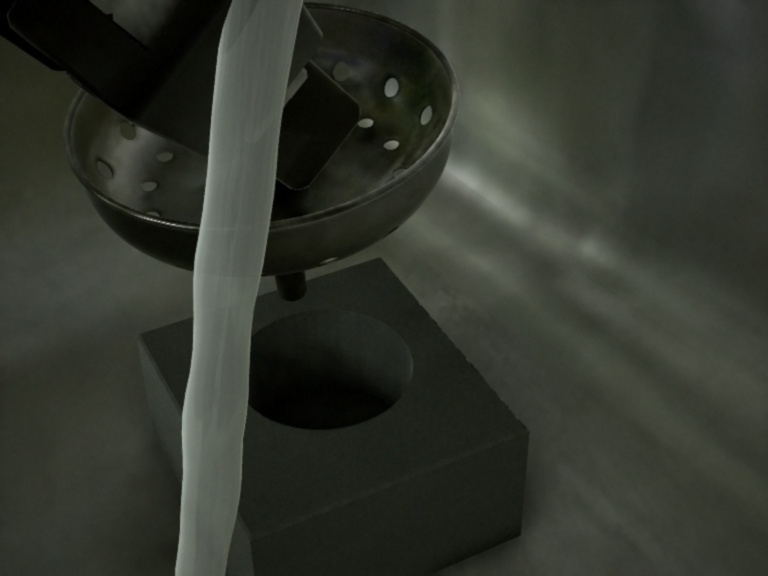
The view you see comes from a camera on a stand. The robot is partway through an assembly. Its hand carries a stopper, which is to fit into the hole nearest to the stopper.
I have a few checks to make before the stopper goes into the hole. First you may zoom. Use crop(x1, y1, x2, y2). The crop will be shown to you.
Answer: crop(90, 80, 470, 460)
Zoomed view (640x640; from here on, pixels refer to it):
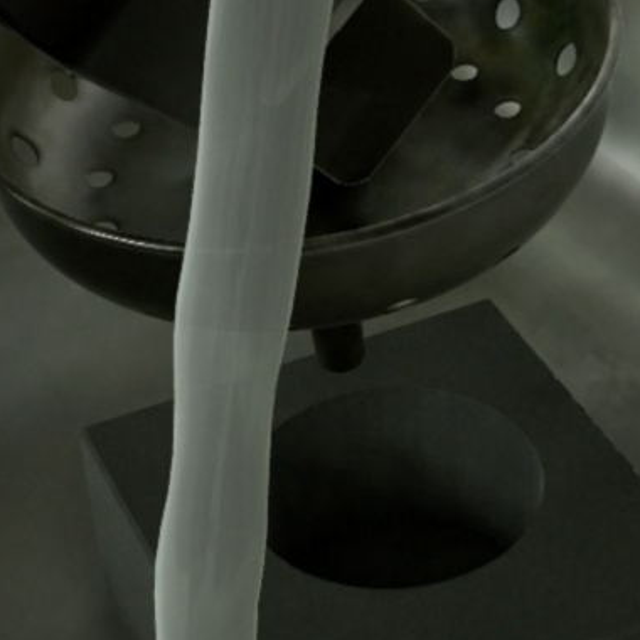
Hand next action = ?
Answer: Swing the stopper's upper end 4° right and 4° to the far side, pivoting on its leading end. Move the stopper 6 mm right and 5 mm to the near side. Then guide it straight in.
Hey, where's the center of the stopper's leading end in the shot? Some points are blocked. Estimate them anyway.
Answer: (342, 360)
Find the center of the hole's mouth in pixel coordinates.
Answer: (393, 482)
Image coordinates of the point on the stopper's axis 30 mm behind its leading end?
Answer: (312, 184)
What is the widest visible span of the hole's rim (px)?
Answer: 301 px
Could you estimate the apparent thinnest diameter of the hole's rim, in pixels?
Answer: 201 px
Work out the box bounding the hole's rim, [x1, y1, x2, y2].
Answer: [244, 386, 544, 589]
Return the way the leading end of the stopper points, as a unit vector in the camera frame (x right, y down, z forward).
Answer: [0.07, 0.74, 0.67]
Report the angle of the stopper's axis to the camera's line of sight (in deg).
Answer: 48°
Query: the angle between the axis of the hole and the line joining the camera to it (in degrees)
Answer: 48°
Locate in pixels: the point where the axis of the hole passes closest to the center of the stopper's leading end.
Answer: (388, 380)
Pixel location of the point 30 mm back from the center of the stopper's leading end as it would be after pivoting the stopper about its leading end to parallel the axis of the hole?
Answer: (328, 174)
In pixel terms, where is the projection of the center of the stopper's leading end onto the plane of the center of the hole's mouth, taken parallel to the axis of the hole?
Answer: (349, 462)
